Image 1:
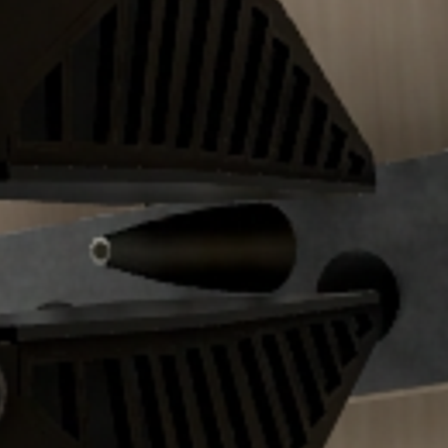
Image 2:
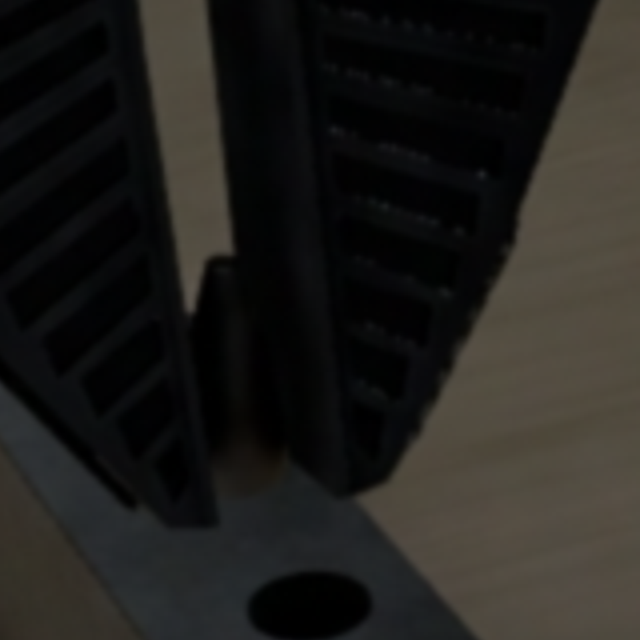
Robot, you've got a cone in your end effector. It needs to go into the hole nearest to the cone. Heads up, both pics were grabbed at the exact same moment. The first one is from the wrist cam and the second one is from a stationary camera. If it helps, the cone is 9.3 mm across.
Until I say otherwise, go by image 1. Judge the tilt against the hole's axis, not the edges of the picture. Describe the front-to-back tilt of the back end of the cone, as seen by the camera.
Leaning away from the camera
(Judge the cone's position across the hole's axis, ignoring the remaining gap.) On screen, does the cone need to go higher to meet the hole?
No
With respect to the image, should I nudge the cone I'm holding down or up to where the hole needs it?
down
